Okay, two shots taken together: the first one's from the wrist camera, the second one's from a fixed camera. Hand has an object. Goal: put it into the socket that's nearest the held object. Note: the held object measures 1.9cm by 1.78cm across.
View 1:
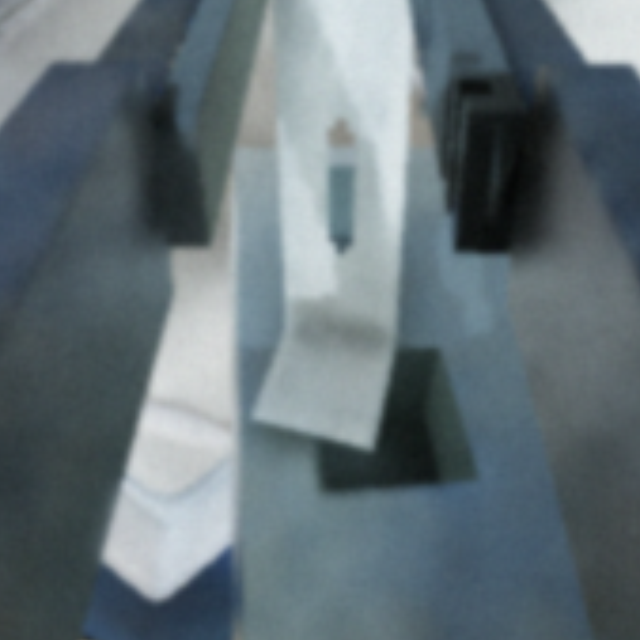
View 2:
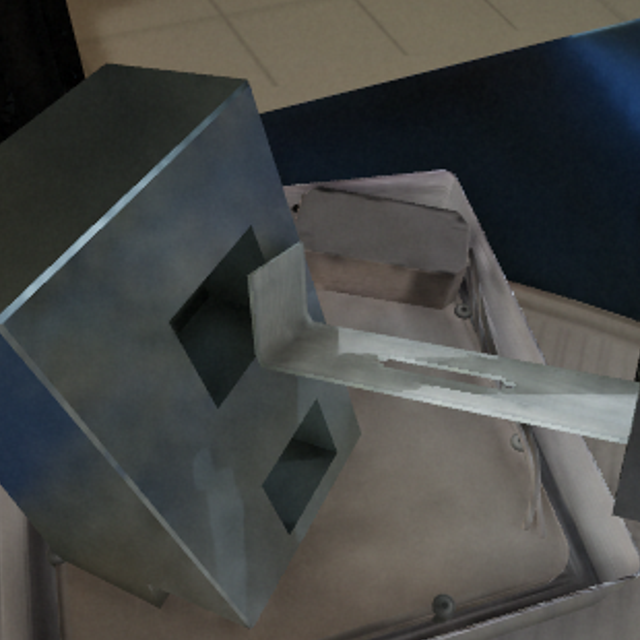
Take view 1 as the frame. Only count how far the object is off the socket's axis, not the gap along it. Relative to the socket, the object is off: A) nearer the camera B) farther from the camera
B
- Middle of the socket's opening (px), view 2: (234, 318)
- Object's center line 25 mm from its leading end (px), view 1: (326, 268)

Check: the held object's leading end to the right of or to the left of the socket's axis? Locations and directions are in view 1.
Left
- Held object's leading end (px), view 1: (326, 382)

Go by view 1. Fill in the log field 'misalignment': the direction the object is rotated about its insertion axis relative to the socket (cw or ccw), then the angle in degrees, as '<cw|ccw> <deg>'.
cw 22

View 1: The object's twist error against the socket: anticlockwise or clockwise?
The twist error is clockwise.
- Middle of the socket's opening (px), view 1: (385, 412)
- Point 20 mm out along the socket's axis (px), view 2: (332, 344)
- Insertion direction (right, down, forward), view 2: [-0.91, -0.23, 0.35]
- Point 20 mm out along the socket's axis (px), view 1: (401, 325)
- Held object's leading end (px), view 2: (278, 301)
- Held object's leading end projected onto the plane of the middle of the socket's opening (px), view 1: (325, 392)
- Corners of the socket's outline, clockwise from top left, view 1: (303, 353), (439, 347), (480, 480), (318, 493)
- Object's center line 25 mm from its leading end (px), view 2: (403, 324)

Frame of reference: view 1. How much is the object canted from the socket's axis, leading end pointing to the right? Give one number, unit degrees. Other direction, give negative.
5

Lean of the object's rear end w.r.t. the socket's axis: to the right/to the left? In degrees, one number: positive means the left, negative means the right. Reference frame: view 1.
5
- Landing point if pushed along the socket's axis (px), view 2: (267, 299)
